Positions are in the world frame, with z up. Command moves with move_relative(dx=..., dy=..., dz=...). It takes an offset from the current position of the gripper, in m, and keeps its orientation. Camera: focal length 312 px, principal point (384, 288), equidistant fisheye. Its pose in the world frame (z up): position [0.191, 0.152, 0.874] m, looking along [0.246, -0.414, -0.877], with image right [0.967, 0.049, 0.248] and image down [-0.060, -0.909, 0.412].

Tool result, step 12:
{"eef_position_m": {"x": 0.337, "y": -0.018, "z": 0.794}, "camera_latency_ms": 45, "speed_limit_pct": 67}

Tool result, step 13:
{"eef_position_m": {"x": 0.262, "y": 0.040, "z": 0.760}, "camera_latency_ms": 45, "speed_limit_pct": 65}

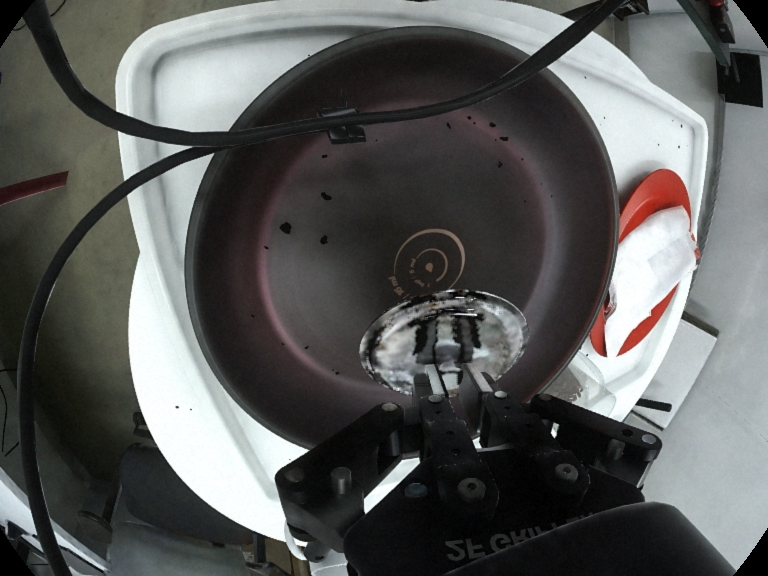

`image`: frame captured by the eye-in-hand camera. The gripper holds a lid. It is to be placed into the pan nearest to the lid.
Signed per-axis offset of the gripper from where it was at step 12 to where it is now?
{"x": -0.075, "y": 0.058, "z": -0.034}
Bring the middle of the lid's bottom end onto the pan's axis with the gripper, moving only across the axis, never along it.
move_relative(dx=0.015, dy=0.021, dz=0.000)
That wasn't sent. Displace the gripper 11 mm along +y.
move_relative(dx=0.000, dy=0.011, dz=0.000)
